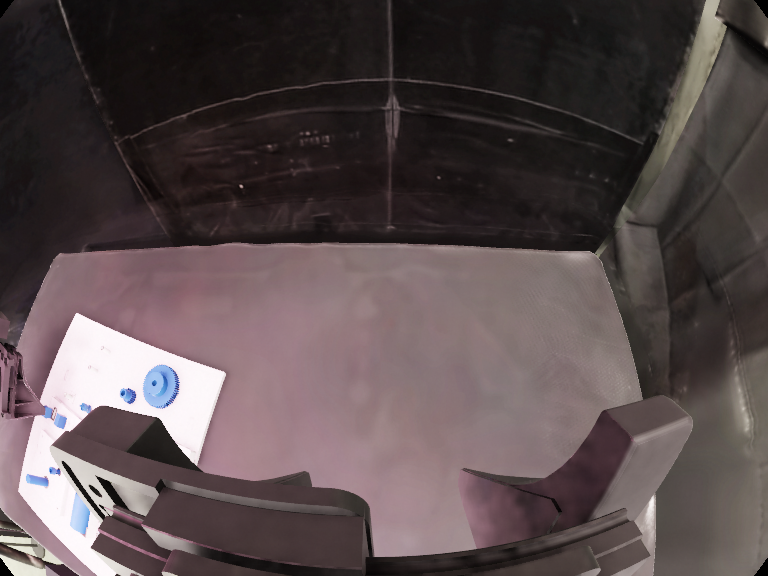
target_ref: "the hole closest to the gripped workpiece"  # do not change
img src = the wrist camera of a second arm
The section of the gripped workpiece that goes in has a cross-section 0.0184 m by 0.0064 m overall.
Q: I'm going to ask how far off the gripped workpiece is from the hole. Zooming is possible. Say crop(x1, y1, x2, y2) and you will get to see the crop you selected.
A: crop(10, 360, 110, 460)
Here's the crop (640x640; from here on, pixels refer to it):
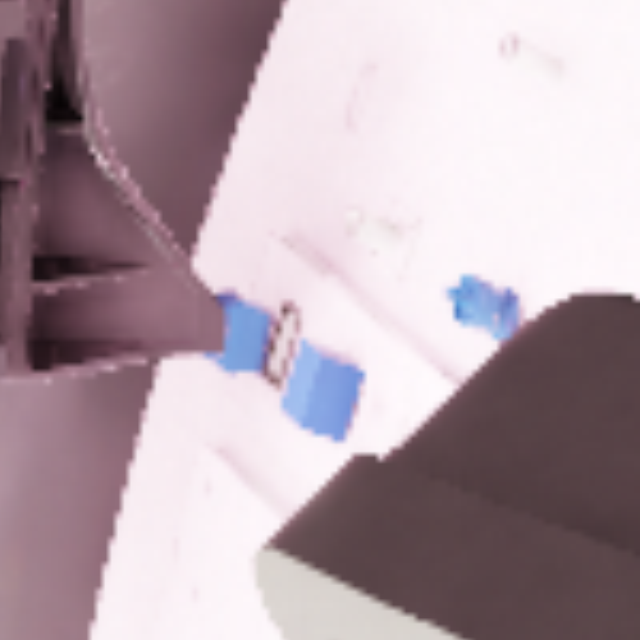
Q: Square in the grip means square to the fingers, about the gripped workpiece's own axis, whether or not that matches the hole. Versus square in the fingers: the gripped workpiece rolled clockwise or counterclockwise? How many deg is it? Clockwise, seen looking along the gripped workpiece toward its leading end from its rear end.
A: Can't tell exactly from this view: somewhere between 15° clockwise and 28° counterclockwise. I'd look again from closer, or from another side.
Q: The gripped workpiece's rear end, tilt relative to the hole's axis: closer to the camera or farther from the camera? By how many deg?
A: Hard to tell from this view: probably between 7° closer and 22° farther. I'd look again from closer, or from another side.
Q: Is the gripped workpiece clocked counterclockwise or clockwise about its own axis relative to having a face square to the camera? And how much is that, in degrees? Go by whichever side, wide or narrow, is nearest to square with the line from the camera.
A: Hard to tell from this view: probably between 49° clockwise and 6° clockwise. A closer look or another angle would help.
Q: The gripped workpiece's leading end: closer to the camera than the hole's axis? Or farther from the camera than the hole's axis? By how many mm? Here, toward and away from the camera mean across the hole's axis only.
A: Unclear from this view: probably between 3 mm farther and 17 mm farther. A closer look or another angle would help.
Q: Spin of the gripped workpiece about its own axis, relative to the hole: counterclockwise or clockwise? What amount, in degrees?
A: Can't tell exactly from this view: probably between 16° clockwise and 26° counterclockwise. I'd look again from closer, or from another side.
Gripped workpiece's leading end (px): [263, 339]
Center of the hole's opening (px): [282, 344]
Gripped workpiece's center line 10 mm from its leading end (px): [235, 333]
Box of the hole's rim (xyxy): [266, 307, 298, 382]
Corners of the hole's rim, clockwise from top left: [286, 307], [298, 317], [278, 382], [266, 371]
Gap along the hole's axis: 3 mm
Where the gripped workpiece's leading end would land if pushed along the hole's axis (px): [272, 343]
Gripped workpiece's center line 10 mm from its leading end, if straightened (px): [237, 329]
